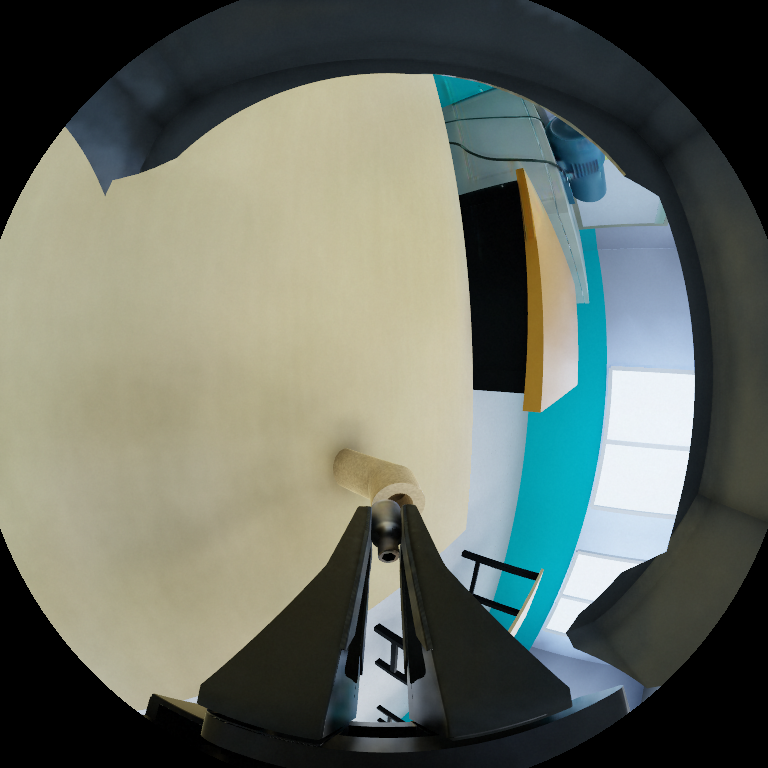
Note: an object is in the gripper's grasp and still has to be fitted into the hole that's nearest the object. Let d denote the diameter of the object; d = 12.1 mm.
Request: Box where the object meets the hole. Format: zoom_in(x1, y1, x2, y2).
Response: zoom_in(310, 400, 470, 560)
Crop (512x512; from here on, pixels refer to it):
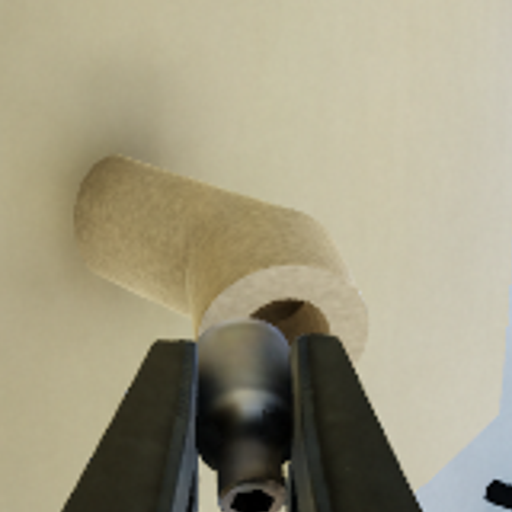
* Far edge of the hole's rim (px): [293, 374]
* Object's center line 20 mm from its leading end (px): [250, 478]

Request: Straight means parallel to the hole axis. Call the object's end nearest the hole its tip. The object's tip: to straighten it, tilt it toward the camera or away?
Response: Away, by 6°.

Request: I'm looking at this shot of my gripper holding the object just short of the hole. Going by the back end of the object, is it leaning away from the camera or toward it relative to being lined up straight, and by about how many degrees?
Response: Away from the camera, 6°
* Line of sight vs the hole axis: 36°
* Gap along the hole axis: 0.0142 m
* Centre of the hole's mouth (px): [284, 338]

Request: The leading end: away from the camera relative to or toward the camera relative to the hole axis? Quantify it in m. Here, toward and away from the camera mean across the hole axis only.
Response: Toward, 0.0099 m
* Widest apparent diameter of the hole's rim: 95 px
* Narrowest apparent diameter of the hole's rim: 76 px
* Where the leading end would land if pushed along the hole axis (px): [226, 292]
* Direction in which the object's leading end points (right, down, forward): [-0.05, -0.28, 0.96]

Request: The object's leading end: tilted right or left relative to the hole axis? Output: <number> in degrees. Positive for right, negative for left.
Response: 5

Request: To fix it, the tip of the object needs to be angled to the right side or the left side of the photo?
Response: It needs to be angled to the left side.
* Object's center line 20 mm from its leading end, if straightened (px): [264, 461]
